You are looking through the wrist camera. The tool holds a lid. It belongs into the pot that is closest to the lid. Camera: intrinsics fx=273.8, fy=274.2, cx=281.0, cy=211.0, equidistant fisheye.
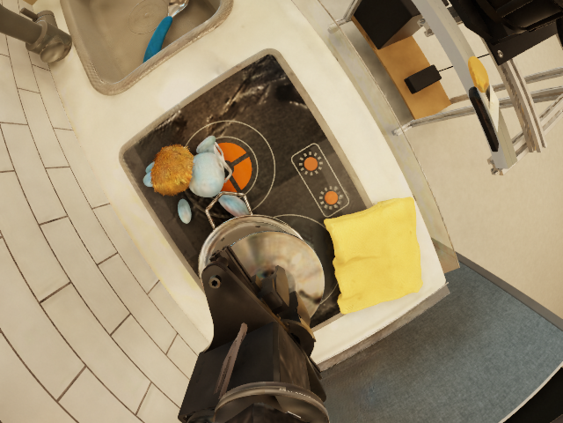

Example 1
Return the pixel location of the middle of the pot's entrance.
(255, 272)
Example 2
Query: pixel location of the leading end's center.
(269, 288)
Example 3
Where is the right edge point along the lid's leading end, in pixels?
(324, 287)
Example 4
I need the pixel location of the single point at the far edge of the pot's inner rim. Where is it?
(252, 315)
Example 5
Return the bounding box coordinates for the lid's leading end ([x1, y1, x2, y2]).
[210, 230, 324, 339]
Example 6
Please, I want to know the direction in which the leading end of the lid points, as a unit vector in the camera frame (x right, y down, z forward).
[-0.23, -0.06, 0.97]
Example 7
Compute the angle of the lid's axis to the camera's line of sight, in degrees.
22
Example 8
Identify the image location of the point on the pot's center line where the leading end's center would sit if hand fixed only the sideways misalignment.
(251, 297)
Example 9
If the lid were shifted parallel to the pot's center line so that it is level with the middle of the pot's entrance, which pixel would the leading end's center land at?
(269, 265)
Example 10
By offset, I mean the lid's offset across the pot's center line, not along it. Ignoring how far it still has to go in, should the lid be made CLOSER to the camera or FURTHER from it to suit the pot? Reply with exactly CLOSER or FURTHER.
FURTHER
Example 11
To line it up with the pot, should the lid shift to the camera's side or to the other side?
the other side
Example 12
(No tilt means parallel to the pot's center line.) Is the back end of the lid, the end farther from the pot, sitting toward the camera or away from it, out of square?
Toward the camera
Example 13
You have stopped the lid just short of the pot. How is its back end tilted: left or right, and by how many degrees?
Right, 10°
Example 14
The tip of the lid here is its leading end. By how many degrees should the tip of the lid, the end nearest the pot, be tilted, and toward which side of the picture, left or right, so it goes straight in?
10° to the right
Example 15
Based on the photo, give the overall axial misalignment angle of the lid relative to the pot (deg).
13
